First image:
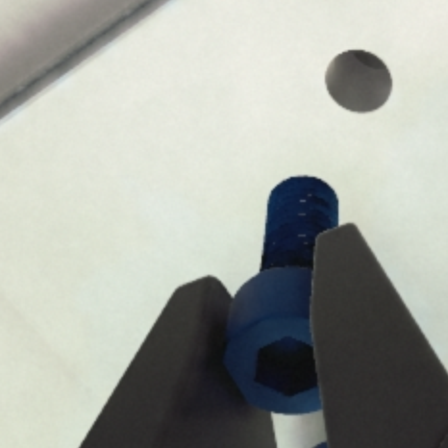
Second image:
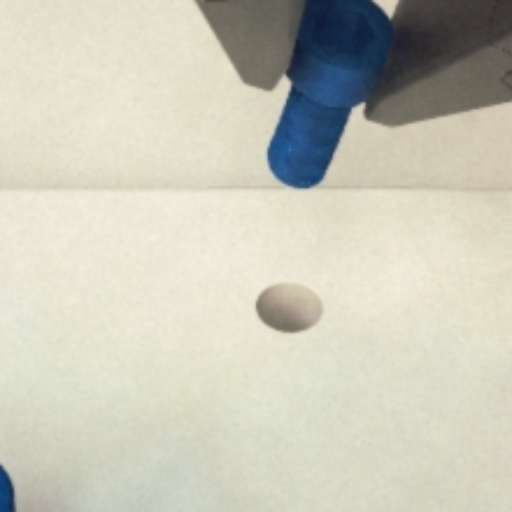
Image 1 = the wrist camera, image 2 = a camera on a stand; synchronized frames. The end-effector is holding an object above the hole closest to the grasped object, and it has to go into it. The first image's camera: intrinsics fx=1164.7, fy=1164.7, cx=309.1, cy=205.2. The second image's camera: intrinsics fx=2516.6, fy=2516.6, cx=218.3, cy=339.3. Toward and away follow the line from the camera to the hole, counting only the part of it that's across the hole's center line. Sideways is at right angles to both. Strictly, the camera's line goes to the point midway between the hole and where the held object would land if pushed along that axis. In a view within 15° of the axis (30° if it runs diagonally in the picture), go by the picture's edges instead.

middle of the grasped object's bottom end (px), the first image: [303, 202]
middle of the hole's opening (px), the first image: [358, 81]
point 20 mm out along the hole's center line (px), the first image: [322, 152]
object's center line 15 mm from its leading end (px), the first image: [295, 282]
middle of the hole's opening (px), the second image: [289, 306]
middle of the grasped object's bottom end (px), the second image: [295, 163]
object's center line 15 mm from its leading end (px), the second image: [321, 92]
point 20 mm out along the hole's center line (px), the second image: [298, 205]
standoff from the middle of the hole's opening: 29 mm
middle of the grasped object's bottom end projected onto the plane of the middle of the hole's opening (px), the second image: [283, 313]
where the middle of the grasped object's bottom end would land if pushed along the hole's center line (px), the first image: [358, 92]
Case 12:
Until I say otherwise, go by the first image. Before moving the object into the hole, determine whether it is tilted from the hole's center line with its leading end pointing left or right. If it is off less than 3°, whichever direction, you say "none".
left
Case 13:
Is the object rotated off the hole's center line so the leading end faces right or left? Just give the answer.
left
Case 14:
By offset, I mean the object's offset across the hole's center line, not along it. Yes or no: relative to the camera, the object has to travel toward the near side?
Yes
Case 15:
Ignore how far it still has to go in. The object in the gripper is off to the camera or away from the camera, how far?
Away from the camera, 1 mm.
